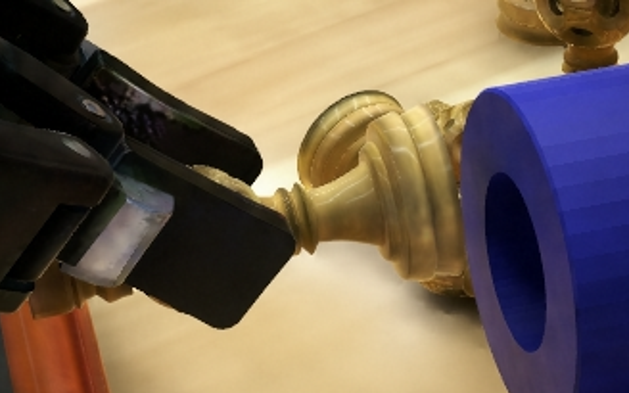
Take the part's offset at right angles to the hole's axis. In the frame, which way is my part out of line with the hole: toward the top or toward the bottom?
top

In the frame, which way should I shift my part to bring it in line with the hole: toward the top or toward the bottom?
bottom

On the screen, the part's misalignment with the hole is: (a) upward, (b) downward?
(a) upward

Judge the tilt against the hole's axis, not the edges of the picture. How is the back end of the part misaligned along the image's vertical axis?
Tilted down

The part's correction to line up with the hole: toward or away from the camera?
Toward

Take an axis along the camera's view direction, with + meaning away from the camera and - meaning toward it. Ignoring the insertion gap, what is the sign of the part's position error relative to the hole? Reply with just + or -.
+

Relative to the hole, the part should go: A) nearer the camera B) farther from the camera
A

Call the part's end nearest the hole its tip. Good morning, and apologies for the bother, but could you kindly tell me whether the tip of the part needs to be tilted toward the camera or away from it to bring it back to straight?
Away

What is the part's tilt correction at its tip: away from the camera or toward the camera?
The tip needs 3° away from the camera.
